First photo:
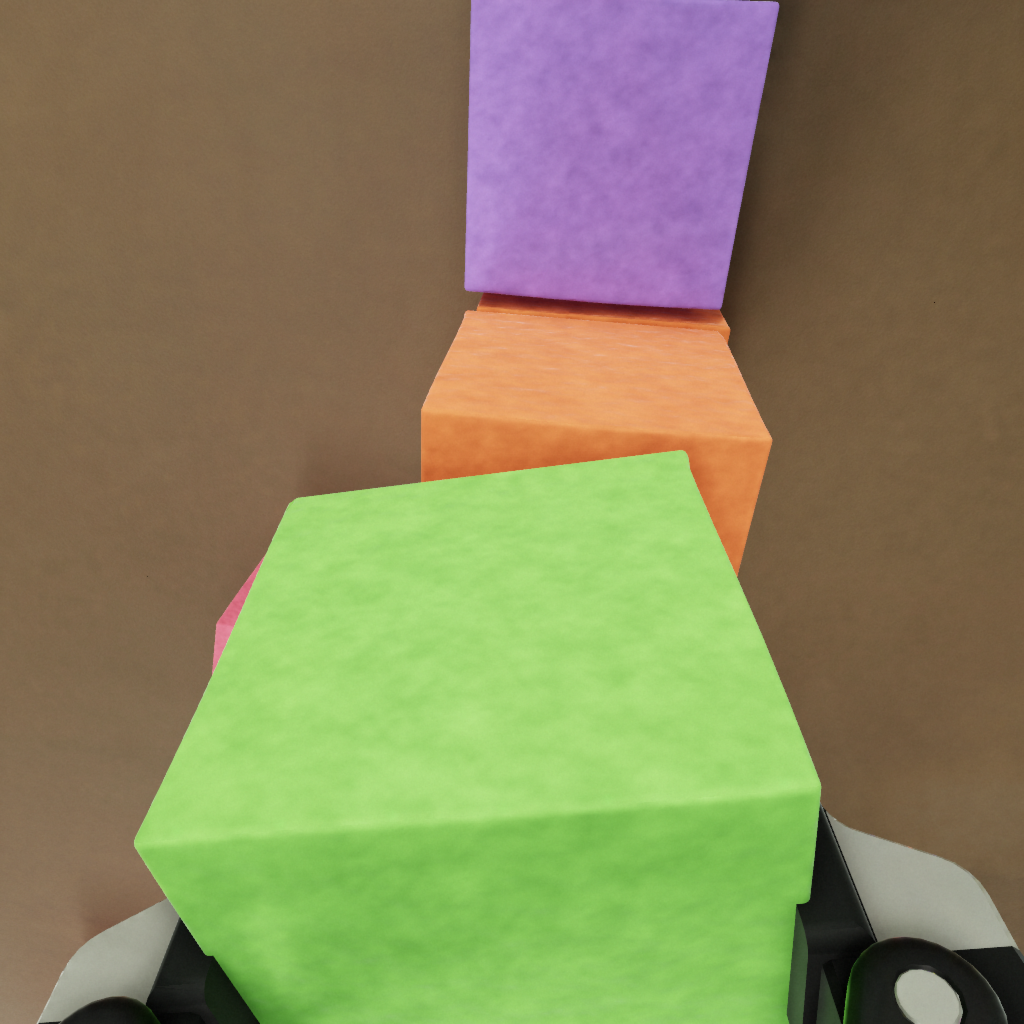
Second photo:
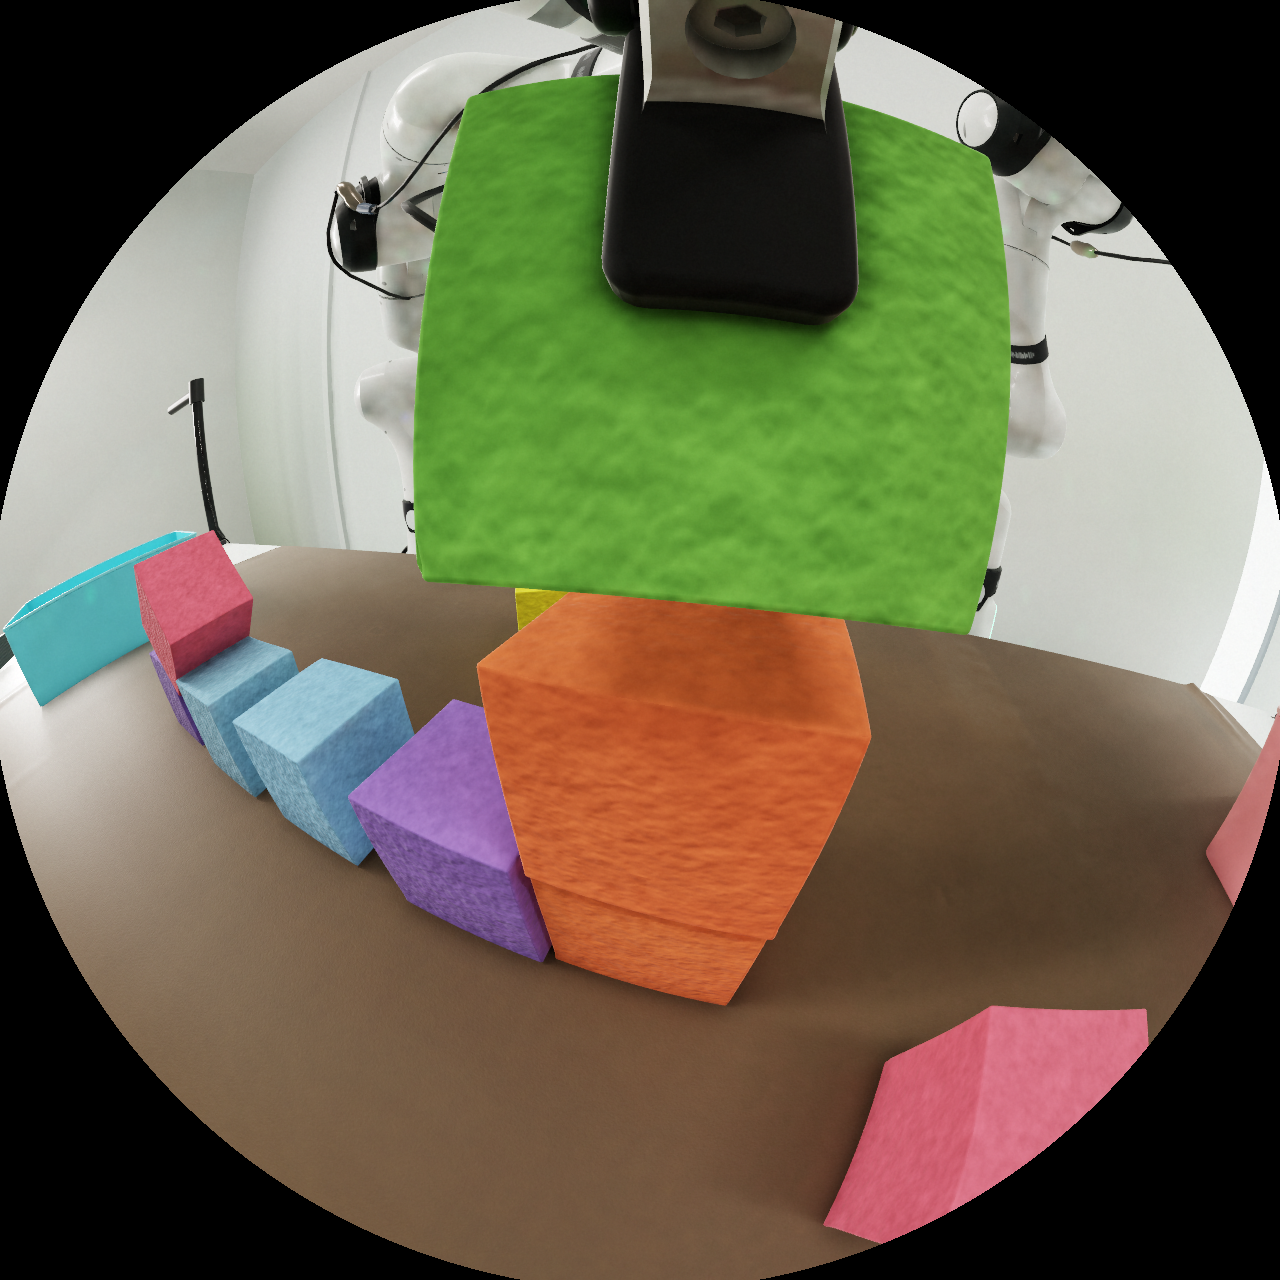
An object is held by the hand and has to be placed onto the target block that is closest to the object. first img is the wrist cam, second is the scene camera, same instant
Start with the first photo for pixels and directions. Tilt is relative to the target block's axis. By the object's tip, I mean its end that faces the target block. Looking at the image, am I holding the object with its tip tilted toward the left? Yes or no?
Yes
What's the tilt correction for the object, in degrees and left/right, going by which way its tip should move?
4° right
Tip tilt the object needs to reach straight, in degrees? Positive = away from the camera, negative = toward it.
+2°
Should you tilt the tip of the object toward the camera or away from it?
away
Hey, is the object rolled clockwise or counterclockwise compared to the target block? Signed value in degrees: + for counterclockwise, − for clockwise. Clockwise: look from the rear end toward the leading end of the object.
12
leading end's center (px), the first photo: (513, 624)
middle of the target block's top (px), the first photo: (577, 570)
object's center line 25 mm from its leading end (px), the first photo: (513, 734)
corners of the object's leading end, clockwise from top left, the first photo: (293, 496), (686, 447), (694, 728), (383, 758)
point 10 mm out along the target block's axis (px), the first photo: (577, 601)
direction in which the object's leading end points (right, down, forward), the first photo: [0.00, -0.53, 0.85]
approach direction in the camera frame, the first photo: [0.07, -0.50, 0.86]
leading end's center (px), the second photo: (698, 546)
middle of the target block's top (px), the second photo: (698, 617)
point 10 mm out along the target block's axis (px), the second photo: (702, 569)
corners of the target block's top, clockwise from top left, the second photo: (472, 665), (607, 559), (837, 588), (879, 738)
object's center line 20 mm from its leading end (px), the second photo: (709, 422)
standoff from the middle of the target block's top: 17.3 mm
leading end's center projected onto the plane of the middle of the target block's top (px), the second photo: (691, 641)
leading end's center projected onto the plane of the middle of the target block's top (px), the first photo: (520, 568)
